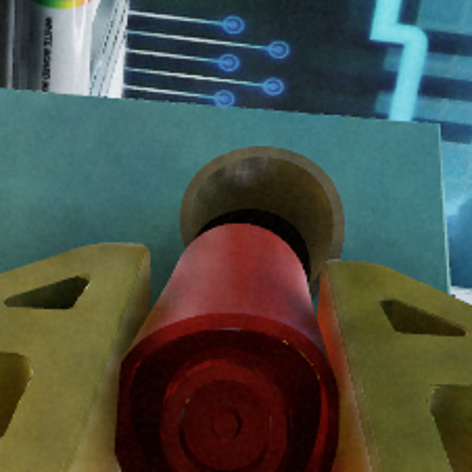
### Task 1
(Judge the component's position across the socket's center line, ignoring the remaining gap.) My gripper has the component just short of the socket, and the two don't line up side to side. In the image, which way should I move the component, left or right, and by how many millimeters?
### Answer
Right, 3.3 mm
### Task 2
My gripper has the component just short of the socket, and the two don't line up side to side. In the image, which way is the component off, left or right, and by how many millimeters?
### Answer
Left, 3.3 mm
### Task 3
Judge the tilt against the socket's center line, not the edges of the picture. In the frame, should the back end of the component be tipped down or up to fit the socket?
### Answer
up
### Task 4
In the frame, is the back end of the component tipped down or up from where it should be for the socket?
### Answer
down
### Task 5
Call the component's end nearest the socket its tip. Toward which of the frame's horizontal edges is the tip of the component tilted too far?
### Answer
Toward the top edge
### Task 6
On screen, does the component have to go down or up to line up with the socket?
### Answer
Up
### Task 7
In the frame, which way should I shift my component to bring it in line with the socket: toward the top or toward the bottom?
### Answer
top
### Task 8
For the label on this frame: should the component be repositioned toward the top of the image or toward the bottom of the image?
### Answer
Top
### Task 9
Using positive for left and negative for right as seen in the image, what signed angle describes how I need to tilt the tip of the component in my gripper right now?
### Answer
5°
